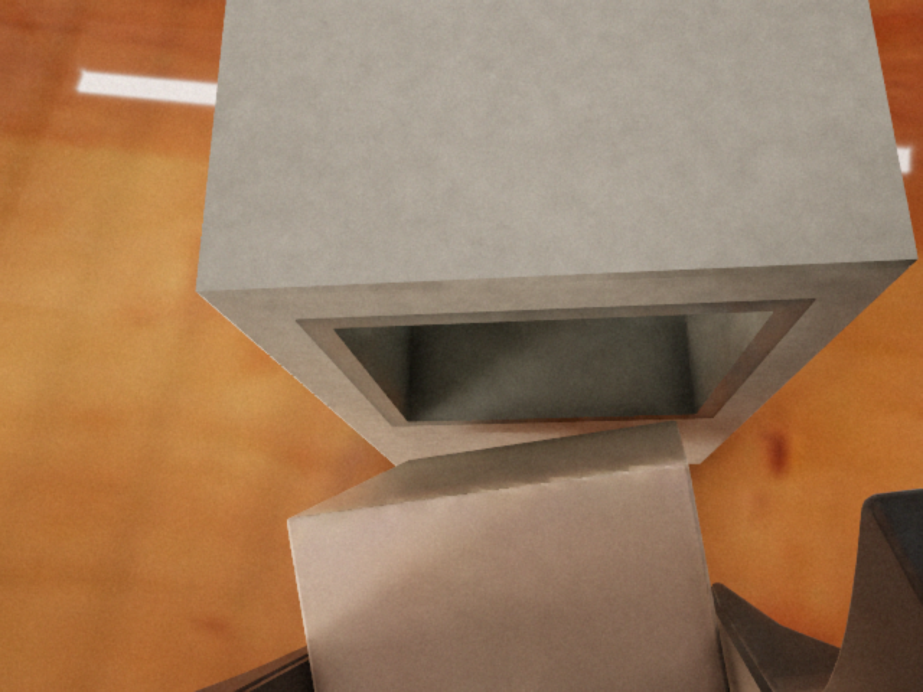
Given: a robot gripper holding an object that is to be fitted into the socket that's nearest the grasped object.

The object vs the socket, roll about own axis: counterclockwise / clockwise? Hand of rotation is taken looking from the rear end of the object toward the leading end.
Counterclockwise

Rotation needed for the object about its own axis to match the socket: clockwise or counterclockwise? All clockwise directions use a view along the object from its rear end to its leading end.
Clockwise
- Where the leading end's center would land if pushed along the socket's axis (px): (510, 388)
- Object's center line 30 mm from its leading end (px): (541, 630)
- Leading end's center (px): (511, 461)
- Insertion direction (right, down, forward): [0.00, -0.95, 0.31]
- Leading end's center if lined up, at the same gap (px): (551, 455)
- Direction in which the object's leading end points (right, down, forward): [-0.17, -0.98, 0.03]

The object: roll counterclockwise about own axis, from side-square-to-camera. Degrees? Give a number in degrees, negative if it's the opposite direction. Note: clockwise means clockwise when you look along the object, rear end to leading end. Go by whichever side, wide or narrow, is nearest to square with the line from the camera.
11
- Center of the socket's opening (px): (548, 379)

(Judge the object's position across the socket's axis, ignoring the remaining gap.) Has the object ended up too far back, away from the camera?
Yes

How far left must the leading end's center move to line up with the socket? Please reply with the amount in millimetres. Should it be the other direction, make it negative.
-6.8

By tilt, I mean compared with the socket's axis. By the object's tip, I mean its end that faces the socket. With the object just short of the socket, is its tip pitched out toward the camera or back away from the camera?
Out toward the camera
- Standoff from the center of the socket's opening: 13.4 mm

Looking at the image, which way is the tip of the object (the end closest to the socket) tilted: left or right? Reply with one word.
left

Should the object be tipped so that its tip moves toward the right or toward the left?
Its tip should move toward the right.
